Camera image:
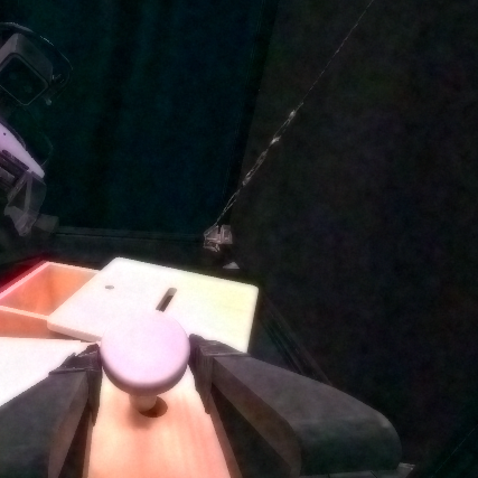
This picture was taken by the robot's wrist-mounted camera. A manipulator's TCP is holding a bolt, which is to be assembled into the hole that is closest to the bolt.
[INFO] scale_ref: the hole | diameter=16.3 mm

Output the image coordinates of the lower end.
(142, 398)

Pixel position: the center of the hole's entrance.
(151, 405)

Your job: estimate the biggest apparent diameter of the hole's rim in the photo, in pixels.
32 px

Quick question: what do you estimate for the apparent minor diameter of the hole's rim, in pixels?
22 px

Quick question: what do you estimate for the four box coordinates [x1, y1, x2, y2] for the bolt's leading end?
[128, 385, 156, 411]

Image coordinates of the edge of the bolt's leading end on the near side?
(140, 411)

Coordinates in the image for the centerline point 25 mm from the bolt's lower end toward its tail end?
(143, 377)

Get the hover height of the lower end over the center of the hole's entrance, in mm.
5 mm

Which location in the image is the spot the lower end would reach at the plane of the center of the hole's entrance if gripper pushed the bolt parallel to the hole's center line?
(141, 405)

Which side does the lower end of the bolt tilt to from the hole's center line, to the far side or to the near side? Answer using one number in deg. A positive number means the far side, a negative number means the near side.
27.1

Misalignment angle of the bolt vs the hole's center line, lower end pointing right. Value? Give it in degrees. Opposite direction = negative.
1.4

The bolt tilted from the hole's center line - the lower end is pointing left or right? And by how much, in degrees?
right, 1.4°
